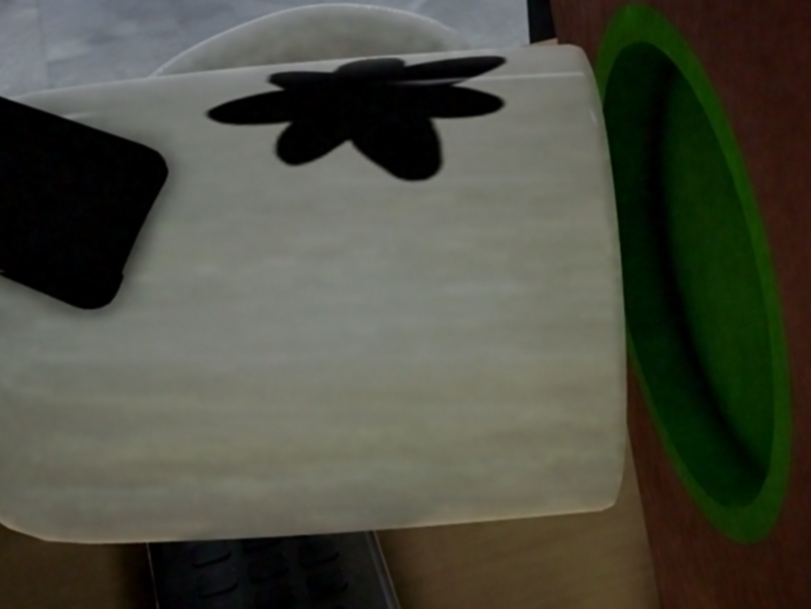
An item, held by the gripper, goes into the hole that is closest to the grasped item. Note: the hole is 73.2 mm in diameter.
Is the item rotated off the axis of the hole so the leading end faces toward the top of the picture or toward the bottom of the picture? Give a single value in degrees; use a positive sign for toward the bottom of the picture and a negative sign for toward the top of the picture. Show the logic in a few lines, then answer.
Leading end at [594, 280]
50 mm back along its center line: [270, 305]
If it were straight, that would be at [275, 355]
The difference has a component of 51.1 px toward the top of the picture
At about 6.63 px/mm, that's 51.1 / 6.63 = 7.7 mm
Its back end leans asin(7.7 / 50) = 9° that way, so its leading end points toward the bottom of the picture
=> 9
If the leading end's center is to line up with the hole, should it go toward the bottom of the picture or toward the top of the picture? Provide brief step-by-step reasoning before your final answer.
Leading end at [594, 280], hole at [675, 281]
Gap along the axis ≈ 12.3 mm
Pushed straight in, it lands at [669, 262]
Its miss has a component of 19.3 px toward the top of the picture
Scale that way ≈ 6.43 px/mm
Offset = 19.3 / 6.43 = 3.0 mm
=> down
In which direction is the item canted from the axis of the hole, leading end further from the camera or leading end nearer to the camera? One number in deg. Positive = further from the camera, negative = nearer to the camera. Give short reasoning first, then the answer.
If it were straight, the item would be seen about 77° from end-on
It's seen about 84° from end-on
Its back end leans 84 - 77 = 7° further from the camera, so its leading end points nearer to the camera
=> -7
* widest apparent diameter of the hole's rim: 479 px
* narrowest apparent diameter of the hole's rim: 140 px
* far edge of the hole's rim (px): [620, 292]
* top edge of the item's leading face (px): [577, 49]
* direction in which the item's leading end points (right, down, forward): [1.00, -0.08, 0.04]
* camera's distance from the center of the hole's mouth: 19.8 cm
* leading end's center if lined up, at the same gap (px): [600, 298]
